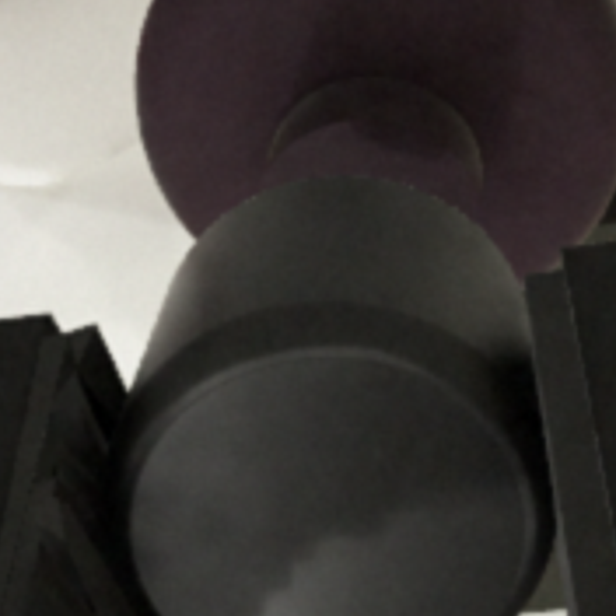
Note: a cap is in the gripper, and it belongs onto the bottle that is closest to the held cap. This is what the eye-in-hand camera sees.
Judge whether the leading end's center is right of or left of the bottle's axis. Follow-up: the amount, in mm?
left, 0.5 mm
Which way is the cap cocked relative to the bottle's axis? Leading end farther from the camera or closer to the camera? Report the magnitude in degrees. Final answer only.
farther, 5°
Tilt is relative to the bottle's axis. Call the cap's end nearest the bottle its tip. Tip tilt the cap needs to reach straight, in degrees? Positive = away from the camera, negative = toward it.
-5°
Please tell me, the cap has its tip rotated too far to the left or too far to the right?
Too far to the left.
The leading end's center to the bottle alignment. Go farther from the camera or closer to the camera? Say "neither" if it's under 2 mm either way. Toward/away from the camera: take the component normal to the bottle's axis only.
farther
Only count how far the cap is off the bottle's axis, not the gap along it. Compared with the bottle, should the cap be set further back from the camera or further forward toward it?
Further back
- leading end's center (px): (345, 344)
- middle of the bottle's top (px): (368, 222)
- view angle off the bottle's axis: 33°
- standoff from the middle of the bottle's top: 25.1 mm
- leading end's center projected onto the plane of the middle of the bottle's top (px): (367, 198)
